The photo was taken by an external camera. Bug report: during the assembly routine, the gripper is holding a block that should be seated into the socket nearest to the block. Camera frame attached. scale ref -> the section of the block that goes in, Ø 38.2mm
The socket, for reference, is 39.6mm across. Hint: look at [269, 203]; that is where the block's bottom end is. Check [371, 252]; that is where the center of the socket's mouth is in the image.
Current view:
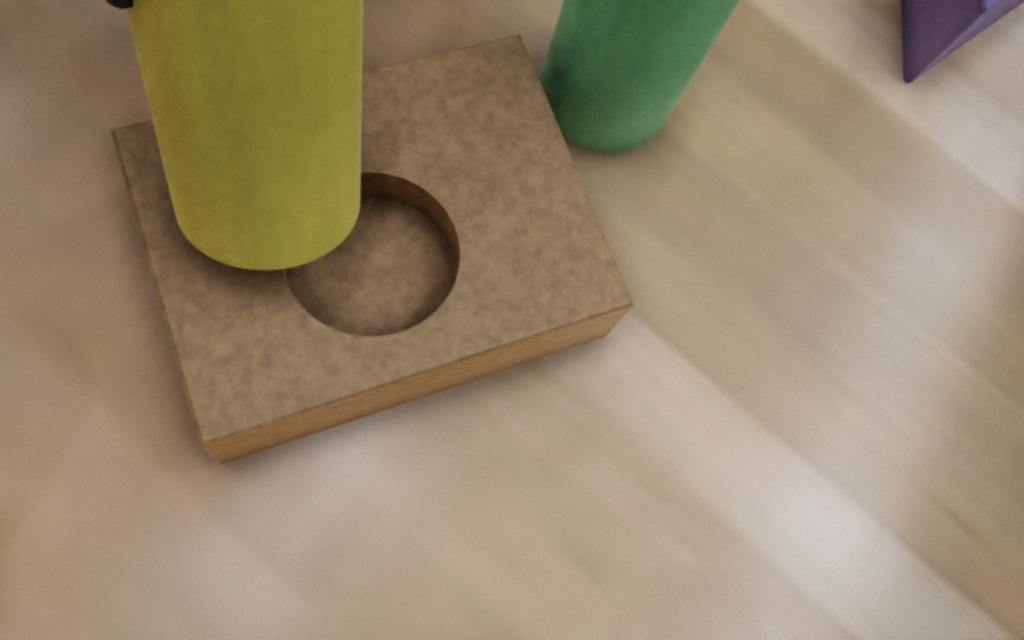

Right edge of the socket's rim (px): [458, 241]
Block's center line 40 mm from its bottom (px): [251, 47]
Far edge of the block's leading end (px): [262, 142]
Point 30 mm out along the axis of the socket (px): [371, 194]
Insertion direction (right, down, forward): [-0.15, 0.30, 0.94]
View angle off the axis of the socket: 22 degrees
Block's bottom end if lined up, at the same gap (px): [371, 238]
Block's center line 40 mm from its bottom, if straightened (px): [243, 104]
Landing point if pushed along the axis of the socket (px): [273, 219]
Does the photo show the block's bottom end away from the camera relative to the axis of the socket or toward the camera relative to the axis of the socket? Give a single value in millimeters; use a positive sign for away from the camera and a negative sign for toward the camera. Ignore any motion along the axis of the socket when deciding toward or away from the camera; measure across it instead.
+10.5
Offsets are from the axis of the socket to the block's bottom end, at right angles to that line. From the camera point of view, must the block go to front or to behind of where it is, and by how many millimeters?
To front, 10.5 mm
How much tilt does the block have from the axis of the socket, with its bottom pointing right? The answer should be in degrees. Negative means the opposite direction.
-3
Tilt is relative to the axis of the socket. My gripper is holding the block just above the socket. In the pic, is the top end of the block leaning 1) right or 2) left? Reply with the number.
1
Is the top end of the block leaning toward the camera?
No
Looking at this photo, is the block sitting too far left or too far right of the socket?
It's sitting too far left.
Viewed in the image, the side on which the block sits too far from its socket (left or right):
Left
